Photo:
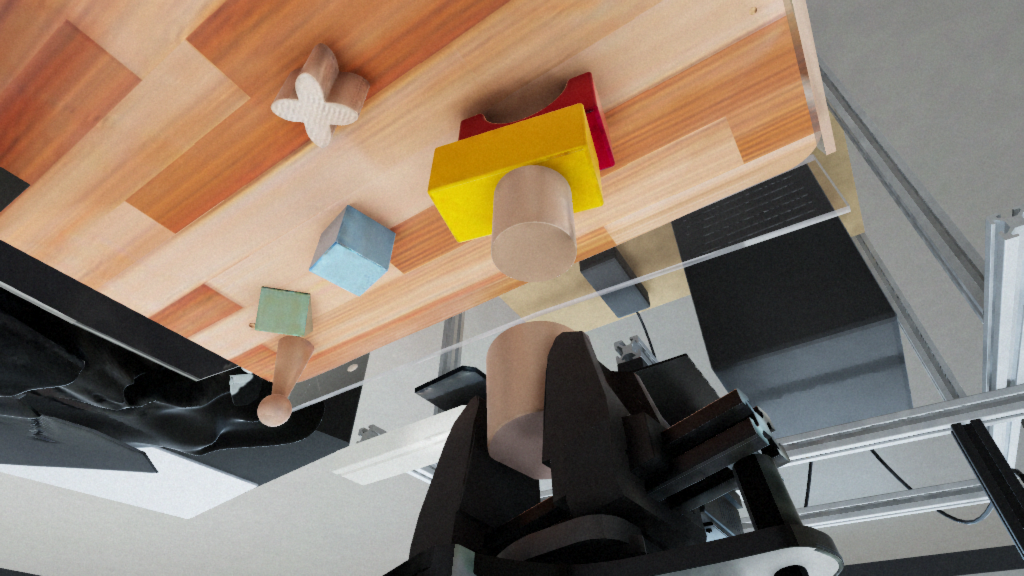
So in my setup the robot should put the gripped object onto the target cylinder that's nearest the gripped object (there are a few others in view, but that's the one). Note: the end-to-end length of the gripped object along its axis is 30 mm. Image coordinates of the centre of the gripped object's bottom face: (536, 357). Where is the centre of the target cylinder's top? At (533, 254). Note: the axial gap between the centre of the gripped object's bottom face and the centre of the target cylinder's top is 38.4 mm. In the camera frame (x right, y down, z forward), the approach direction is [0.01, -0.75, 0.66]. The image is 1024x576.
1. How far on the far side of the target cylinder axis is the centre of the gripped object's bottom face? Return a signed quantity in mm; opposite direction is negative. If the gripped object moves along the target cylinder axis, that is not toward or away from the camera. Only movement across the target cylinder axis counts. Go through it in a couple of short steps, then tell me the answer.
Leading end at (536, 357), target cylinder at (533, 254)
Gap along the axis ≈ 38.4 mm
Pushed straight on, it lands at (534, 261)
Its miss has a component of 6.5 px farther from the camera
Scale that way ≈ 2.09 px/mm
Offset = 6.5 / 2.09 = 3.1 mm
Final answer: 3.1

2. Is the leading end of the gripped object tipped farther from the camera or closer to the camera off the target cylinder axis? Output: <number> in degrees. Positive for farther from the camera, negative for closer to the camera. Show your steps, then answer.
Leading end at (536, 357)
10 mm back along its center line: (539, 383)
If it were straight, that would be at (537, 387)
The difference has a component of 3.3 px closer to the camera
At about 1.88 px/mm, that's 3.3 / 1.88 = 1.8 mm
Its rear end leans asin(1.8 / 10) = 10° that way, so its leading end points farther from the camera
Final answer: 10

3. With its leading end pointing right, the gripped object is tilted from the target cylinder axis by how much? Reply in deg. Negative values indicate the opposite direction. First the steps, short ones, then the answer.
Leading end at (536, 357)
10 mm back along its center line: (539, 383)
If it were straight, that would be at (537, 387)
The difference has a component of 2.5 px right
At about 3.64 px/mm, that's 2.5 / 3.64 = 0.7 mm
Its rear end leans asin(0.7 / 10) = 4° that way, so its leading end points left
Final answer: -4
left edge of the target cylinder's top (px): (490, 255)
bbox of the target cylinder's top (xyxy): [490, 222, 577, 283]
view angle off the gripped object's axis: 46°
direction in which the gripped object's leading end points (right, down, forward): [-0.05, -0.62, 0.78]
